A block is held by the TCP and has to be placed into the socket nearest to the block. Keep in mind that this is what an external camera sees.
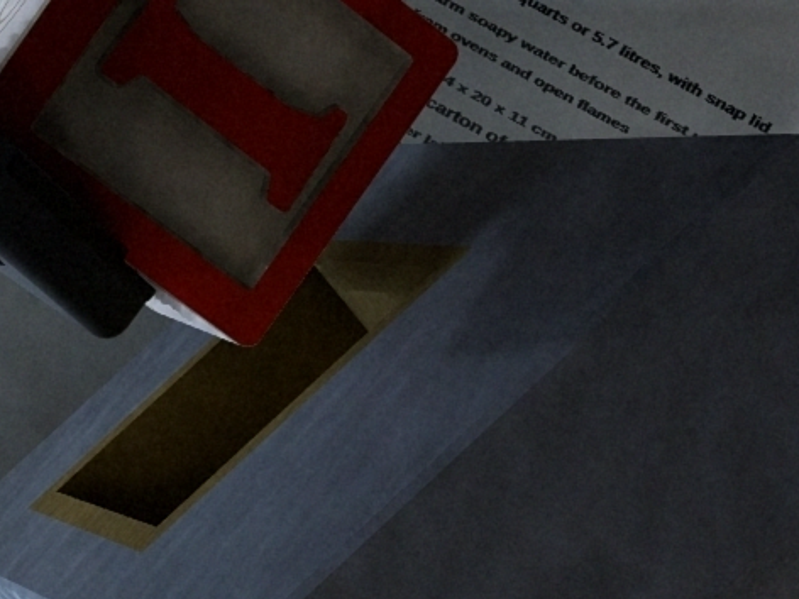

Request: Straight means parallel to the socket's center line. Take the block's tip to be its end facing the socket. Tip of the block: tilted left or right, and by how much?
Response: Right by 14°

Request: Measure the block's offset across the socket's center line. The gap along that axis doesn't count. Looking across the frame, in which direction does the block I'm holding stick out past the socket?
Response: To the right.

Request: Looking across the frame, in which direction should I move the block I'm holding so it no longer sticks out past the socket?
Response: To the left.

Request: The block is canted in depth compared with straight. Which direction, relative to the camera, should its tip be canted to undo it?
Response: Toward the camera

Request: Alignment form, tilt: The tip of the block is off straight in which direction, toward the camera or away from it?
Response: The tip is off straight by 2° away from the camera.
